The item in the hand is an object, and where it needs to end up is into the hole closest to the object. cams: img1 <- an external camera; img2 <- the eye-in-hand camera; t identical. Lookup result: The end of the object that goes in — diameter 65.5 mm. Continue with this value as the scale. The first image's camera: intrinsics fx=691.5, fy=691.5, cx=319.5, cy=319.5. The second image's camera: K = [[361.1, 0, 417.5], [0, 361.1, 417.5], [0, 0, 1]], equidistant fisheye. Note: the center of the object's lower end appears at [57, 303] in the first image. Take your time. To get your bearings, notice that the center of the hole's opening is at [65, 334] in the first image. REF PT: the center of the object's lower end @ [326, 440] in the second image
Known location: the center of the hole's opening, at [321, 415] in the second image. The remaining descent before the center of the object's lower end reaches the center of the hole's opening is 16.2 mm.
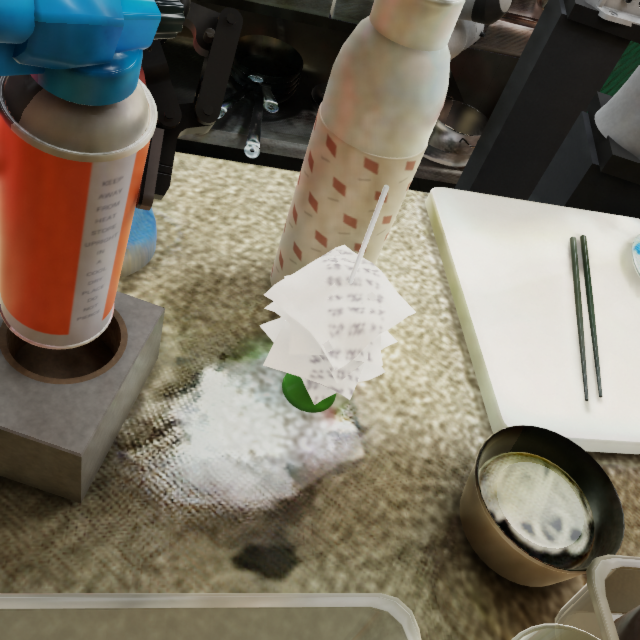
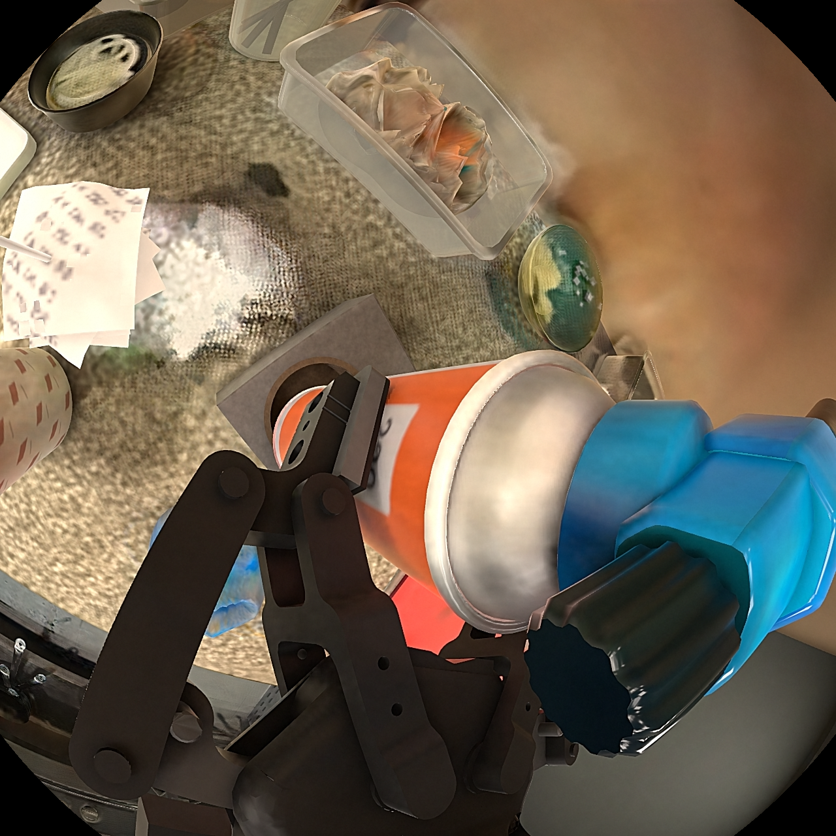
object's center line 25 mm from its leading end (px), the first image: [60, 279]
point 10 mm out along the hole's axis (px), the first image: [64, 324]
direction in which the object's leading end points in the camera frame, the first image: [-0.35, 0.53, 0.77]
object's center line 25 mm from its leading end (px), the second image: [340, 444]
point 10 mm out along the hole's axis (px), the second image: [326, 418]
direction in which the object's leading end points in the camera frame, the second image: [-0.53, -0.03, 0.85]
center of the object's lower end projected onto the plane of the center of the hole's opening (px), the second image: [318, 434]
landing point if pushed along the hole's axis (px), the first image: [58, 320]
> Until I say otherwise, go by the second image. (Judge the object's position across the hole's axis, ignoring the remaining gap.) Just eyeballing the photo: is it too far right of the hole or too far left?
It's too far left.
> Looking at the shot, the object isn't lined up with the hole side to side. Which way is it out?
Left
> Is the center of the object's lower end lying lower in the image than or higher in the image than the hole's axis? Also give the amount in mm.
11.9 mm lower
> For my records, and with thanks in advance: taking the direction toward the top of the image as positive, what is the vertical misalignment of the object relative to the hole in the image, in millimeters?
-11.9 mm
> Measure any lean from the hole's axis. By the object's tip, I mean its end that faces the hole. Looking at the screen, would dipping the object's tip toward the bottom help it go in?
No
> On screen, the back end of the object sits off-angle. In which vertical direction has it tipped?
Up
